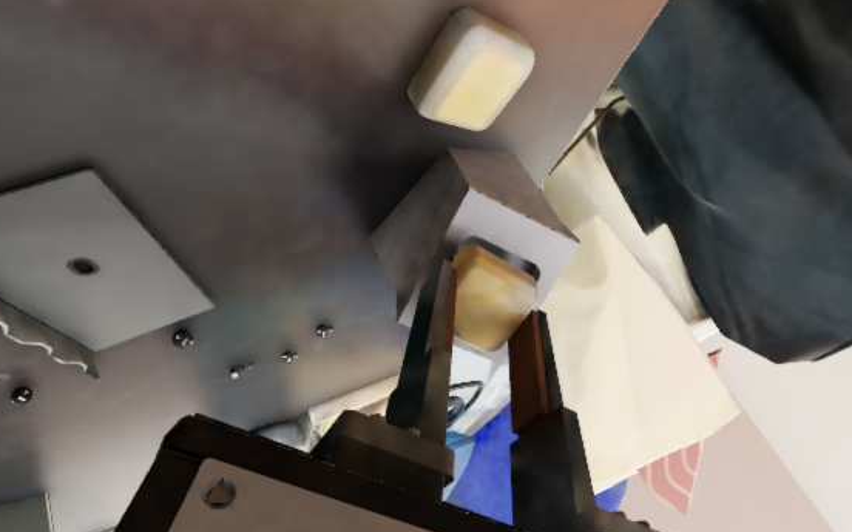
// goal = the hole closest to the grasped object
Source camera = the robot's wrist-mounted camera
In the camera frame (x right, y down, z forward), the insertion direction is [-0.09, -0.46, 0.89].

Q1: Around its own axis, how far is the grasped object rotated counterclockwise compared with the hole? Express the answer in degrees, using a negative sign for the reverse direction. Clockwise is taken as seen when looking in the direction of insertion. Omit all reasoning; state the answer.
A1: -3.6
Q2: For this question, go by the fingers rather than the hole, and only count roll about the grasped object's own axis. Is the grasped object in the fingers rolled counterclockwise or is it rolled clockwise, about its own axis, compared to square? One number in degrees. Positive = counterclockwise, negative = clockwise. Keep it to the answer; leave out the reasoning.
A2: 0.0
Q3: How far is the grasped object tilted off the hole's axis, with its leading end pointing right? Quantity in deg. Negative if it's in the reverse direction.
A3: 2.5
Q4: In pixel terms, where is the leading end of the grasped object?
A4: [480, 294]
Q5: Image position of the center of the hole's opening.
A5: [484, 288]
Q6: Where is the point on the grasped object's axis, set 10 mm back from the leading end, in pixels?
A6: [483, 307]
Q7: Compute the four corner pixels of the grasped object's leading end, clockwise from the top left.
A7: [466, 238], [540, 279], [491, 342], [420, 308]
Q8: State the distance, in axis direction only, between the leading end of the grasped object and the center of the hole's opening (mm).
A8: 3.4
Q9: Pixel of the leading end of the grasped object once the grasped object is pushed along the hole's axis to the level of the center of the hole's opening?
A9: [478, 290]
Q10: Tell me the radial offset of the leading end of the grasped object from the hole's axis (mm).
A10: 2.4
